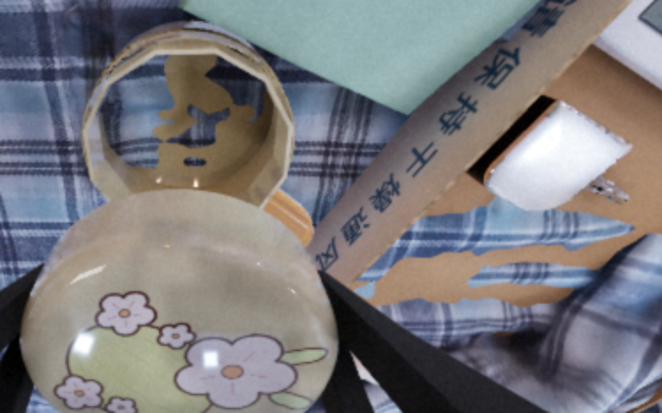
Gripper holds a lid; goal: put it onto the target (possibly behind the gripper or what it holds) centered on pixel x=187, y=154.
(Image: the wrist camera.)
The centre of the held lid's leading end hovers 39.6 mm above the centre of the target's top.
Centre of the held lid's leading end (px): (179, 308)
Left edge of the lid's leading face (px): (42, 304)
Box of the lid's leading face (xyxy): [41, 190, 319, 392]
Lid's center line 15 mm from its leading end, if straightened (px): (178, 357)
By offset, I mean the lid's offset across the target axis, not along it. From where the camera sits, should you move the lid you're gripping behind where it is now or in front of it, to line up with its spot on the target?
In front
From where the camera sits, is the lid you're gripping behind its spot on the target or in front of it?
Behind
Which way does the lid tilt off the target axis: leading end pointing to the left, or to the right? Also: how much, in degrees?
0 deg
